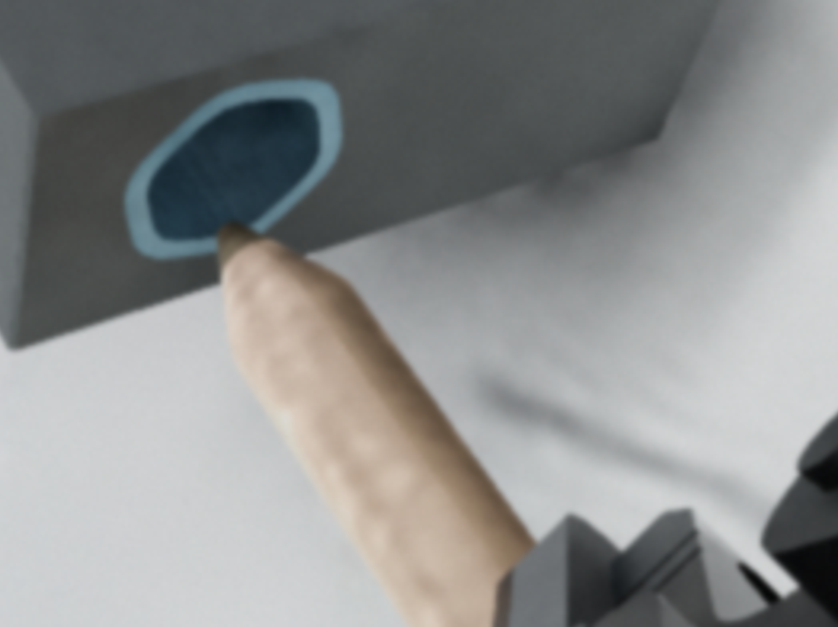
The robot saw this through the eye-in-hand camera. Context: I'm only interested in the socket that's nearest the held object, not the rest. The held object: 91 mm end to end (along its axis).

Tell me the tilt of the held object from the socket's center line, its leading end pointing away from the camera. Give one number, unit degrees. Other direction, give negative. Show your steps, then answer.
If it were straight, the held object would be seen about 59° from end-on
It's seen about 46° from end-on
Its rear end leans 59 - 46 = 13° closer to the camera, so its leading end points farther from the camera
=> 13
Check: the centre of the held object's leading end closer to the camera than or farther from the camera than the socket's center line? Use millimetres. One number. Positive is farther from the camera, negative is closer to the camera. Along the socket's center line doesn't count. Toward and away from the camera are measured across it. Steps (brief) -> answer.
Leading end at (229, 233), socket at (235, 171)
Gap along the axis ≈ 3.2 mm
Pushed straight in, it lands at (212, 206)
Its miss has a component of 16.1 px farther from the camera
Scale that way ≈ 6.34 px/mm
Offset = 16.1 / 6.34 = 2.5 mm
=> 2.5
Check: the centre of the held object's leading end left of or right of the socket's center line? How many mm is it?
3.3 mm left
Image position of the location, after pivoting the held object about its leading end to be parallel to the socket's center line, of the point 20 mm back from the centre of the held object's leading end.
(345, 412)
